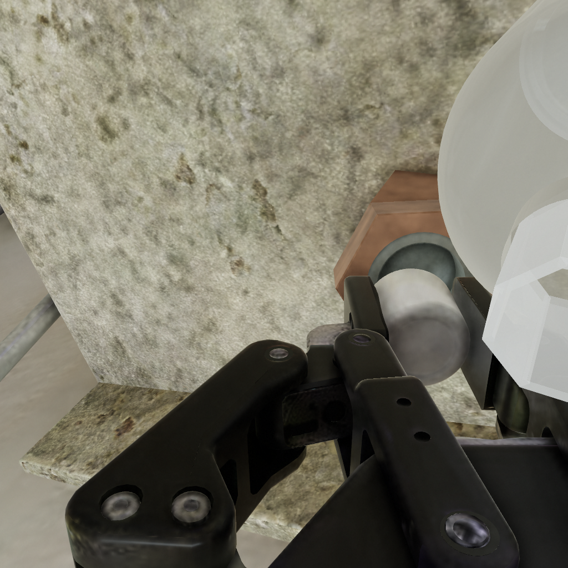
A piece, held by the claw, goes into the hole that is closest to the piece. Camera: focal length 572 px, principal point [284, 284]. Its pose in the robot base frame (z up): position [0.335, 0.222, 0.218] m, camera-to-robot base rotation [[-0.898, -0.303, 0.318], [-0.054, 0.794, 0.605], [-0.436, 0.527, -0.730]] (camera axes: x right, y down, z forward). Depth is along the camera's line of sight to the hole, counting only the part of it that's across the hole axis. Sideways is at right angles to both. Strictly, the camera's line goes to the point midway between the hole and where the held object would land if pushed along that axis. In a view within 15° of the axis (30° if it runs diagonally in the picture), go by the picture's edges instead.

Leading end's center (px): [408, 308]
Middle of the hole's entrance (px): [421, 285]
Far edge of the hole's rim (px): [440, 321]
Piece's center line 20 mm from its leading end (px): [419, 340]
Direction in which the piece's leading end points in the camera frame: [0.04, -0.39, 0.92]
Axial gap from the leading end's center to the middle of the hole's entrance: 23 mm
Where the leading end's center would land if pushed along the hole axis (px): [397, 286]
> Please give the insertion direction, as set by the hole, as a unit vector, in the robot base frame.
[0.34, 0.35, -0.87]
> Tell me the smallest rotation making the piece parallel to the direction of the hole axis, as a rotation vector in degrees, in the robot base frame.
[6, 1, 3]
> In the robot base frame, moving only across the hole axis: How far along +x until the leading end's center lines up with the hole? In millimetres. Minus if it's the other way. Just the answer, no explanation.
-7
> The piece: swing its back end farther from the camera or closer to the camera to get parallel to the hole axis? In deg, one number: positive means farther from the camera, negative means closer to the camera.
-6
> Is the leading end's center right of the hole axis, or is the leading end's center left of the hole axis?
Left
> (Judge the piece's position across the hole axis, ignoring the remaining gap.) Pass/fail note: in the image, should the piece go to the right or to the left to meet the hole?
To the right
